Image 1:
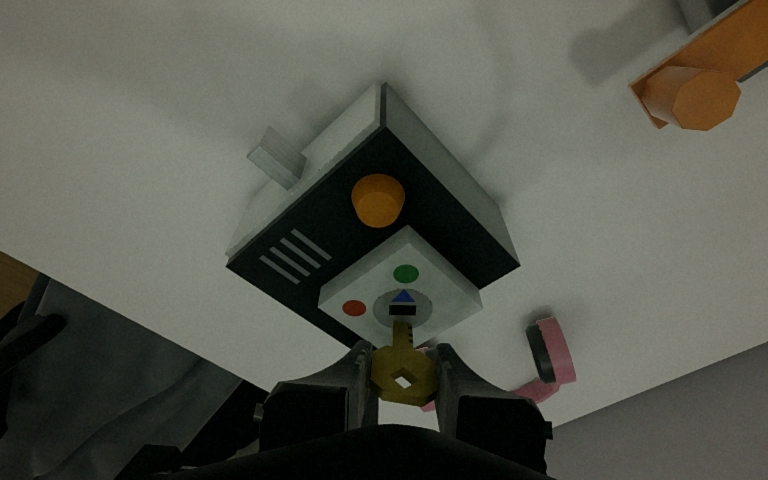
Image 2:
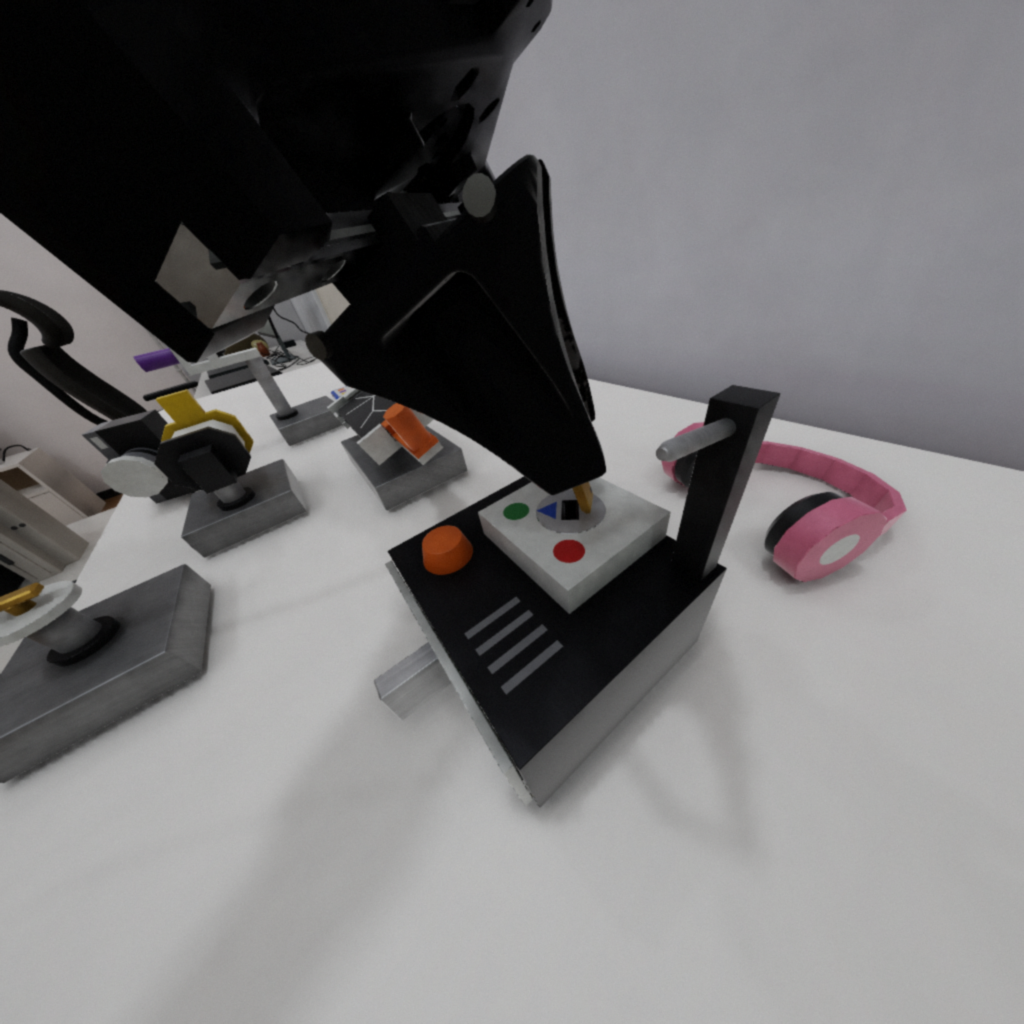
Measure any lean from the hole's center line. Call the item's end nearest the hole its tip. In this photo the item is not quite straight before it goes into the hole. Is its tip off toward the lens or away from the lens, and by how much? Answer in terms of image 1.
Away from the lens, 15.6°
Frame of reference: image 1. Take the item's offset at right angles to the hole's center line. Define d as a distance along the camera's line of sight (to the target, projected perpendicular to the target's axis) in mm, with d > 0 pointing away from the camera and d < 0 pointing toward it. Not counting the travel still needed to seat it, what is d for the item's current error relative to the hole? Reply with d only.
8.1
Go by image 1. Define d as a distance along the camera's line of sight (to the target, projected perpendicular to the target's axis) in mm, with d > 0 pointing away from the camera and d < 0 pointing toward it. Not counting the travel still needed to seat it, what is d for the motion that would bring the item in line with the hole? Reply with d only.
-8.1
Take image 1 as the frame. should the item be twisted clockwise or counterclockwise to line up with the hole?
counterclockwise
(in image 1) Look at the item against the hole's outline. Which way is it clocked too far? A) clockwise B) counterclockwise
A
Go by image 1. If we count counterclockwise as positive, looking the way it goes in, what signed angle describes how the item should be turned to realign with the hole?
9.2°
